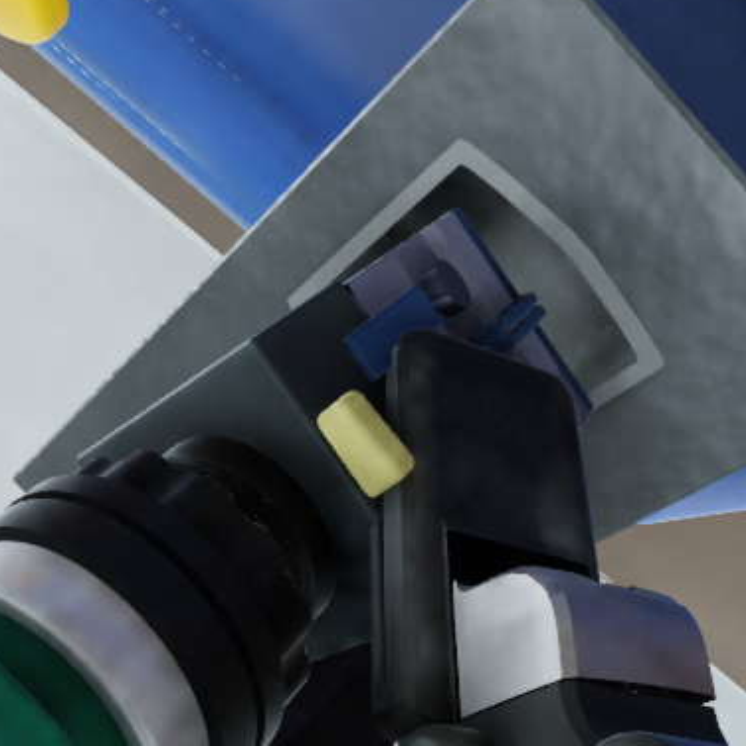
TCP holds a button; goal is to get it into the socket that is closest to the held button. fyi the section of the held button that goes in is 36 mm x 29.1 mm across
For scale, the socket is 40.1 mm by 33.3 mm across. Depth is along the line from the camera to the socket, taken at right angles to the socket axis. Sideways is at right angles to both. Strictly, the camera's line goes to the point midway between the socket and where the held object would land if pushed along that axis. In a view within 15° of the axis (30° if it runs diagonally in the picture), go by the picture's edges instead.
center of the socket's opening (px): (463, 330)
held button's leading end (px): (439, 356)
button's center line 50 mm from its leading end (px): (163, 604)
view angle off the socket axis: 39°
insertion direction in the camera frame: [0.39, -0.48, 0.78]
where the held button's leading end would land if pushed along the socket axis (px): (480, 306)
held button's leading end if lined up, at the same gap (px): (421, 381)
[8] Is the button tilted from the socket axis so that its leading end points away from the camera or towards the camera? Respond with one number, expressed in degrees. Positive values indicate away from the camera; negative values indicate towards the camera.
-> 1
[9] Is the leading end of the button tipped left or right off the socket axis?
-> right
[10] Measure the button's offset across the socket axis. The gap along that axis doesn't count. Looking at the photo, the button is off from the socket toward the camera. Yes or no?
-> Yes
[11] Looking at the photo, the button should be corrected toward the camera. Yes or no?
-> No
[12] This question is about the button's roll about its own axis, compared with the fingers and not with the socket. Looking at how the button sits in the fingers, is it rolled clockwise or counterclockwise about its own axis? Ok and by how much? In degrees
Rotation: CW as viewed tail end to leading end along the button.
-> clockwise, 7°
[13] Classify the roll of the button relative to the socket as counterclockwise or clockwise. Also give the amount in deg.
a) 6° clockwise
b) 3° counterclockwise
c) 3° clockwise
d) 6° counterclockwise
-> a
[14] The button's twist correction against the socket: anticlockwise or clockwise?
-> The twist correction is anticlockwise.
